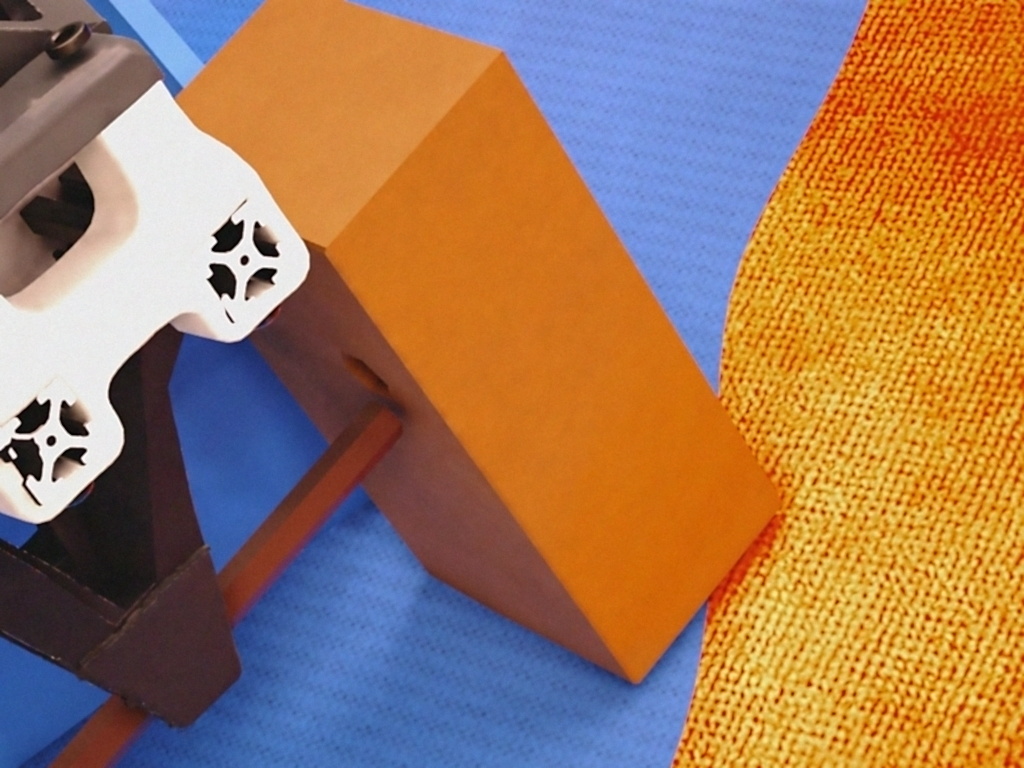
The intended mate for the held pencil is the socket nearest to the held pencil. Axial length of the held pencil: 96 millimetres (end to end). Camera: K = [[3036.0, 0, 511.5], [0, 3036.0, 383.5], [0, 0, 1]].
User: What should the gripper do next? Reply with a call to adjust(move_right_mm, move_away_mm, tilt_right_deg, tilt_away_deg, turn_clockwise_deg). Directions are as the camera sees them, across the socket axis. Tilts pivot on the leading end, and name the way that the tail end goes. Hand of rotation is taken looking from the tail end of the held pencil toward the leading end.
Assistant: adjust(-6.3, -0.4, 0, 1, 0)
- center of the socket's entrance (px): (366, 375)
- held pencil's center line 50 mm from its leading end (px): (163, 670)
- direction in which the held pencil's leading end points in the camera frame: [0.62, -0.72, 0.31]
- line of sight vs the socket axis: 75°
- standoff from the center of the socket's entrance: 2 mm
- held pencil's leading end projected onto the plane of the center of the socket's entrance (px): (397, 404)
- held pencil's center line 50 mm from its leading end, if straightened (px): (164, 673)
